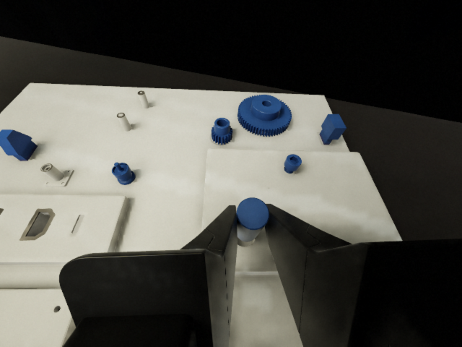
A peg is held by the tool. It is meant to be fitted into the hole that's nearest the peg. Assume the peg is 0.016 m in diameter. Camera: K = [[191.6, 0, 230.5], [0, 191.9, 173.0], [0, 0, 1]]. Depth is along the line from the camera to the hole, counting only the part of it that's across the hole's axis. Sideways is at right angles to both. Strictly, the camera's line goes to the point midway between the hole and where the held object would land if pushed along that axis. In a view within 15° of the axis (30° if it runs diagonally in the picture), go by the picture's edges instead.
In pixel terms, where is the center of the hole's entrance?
[244, 234]
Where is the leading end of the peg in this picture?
[246, 230]
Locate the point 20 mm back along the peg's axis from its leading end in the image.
[248, 224]
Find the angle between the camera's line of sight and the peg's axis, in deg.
10
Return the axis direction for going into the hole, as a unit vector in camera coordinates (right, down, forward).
[-0.05, 0.55, 0.83]
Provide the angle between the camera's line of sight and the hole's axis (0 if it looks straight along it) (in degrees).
17
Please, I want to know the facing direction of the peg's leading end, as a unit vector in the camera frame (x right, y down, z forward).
[0.01, 0.44, 0.90]
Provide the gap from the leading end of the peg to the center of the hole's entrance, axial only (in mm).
3.5
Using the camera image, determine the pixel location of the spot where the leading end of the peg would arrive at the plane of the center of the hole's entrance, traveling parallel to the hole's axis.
[245, 231]
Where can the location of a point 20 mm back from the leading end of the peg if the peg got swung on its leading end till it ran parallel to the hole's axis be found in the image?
[250, 220]
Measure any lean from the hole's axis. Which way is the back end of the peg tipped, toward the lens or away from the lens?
Toward the lens
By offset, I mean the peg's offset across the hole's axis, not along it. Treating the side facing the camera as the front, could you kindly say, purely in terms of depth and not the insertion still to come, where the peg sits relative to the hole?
Behind it
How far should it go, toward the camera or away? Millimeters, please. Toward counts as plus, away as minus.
+2.5 mm
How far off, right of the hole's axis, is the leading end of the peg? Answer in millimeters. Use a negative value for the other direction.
0.5
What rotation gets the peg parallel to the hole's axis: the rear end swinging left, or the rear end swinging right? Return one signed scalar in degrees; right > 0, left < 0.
0
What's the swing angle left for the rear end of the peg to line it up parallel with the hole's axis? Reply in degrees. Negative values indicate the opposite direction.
0
